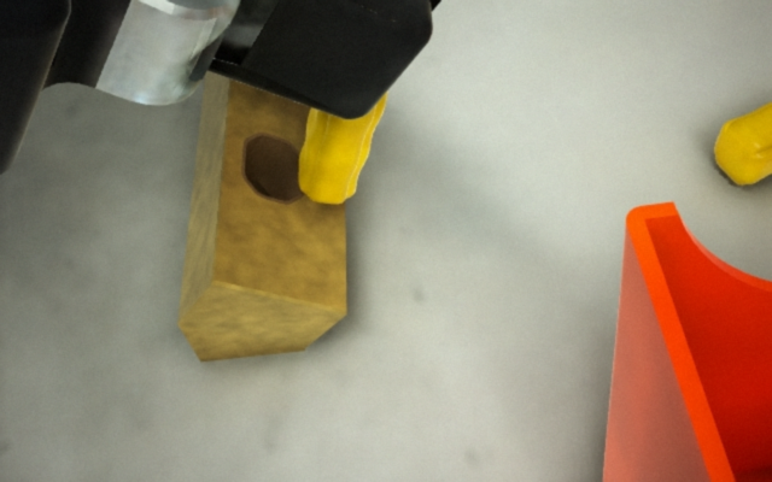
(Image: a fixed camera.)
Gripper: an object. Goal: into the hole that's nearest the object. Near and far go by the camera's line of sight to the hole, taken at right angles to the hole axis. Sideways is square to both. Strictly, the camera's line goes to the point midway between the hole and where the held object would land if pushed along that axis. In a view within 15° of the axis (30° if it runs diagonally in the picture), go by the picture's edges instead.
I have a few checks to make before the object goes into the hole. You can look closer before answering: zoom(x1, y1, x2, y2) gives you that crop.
zoom(180, 60, 450, 330)
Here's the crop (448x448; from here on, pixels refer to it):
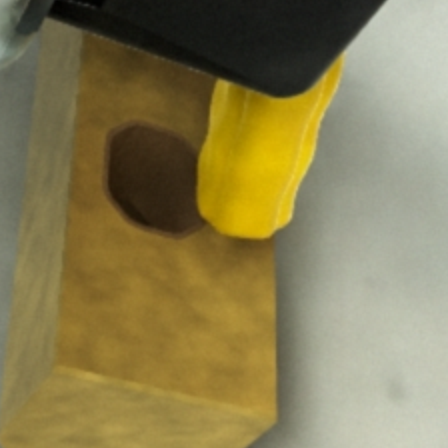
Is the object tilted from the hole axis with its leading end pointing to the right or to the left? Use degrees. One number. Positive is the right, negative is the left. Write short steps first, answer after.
Leading end at x=240, y=200
10 mm back along its center line: x=256, y=145
If it were straight, that would be at x=283, y=152
The difference has a component of 25.5 px to the left
At about 9.34 px/mm, that's 25.5 / 9.34 = 2.7 mm
Its tail end leans asin(2.7 / 10) = 16° that way, so its leading end points to the right
Answer: +16
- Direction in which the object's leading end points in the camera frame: [-0.23, 0.53, 0.82]
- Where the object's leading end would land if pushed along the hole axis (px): x=228, y=214
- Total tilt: 18°
